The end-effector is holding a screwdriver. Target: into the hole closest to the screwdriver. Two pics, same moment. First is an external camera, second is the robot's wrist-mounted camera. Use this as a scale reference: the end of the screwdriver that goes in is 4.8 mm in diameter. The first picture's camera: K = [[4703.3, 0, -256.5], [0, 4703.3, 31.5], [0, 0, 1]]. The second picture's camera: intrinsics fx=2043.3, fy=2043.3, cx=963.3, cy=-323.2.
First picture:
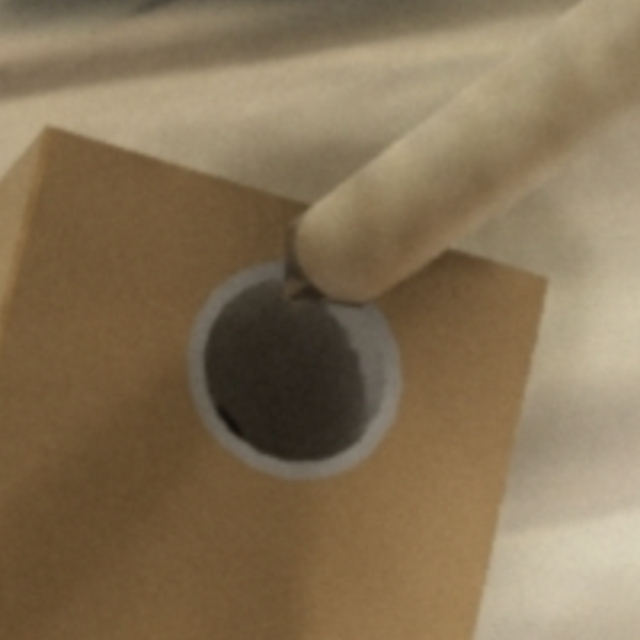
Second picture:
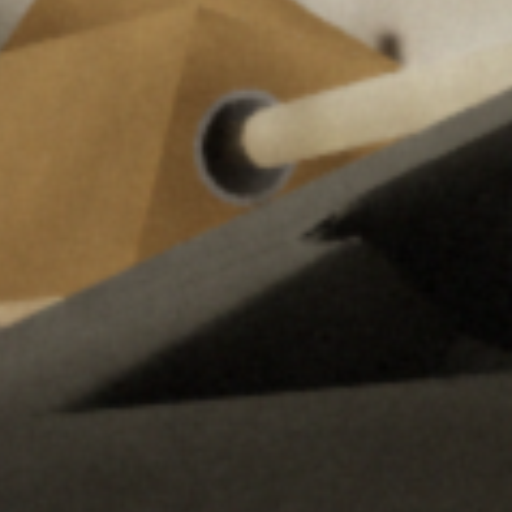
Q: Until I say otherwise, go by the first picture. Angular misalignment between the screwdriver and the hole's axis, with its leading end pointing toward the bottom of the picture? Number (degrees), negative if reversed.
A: 0
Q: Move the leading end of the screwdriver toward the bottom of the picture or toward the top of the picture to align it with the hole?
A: down
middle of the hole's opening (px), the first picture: [295, 369]
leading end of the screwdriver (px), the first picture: [296, 286]
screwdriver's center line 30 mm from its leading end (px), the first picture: [549, 106]
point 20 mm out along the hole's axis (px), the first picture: [432, 262]
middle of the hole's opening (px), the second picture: [247, 146]
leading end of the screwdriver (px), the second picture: [223, 150]
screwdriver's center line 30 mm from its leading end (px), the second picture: [439, 93]
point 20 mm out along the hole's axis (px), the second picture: [385, 122]
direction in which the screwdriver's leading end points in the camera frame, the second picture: [-0.76, 0.28, 0.59]
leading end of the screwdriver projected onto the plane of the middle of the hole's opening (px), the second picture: [211, 152]
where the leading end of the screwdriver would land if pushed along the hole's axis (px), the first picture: [285, 295]
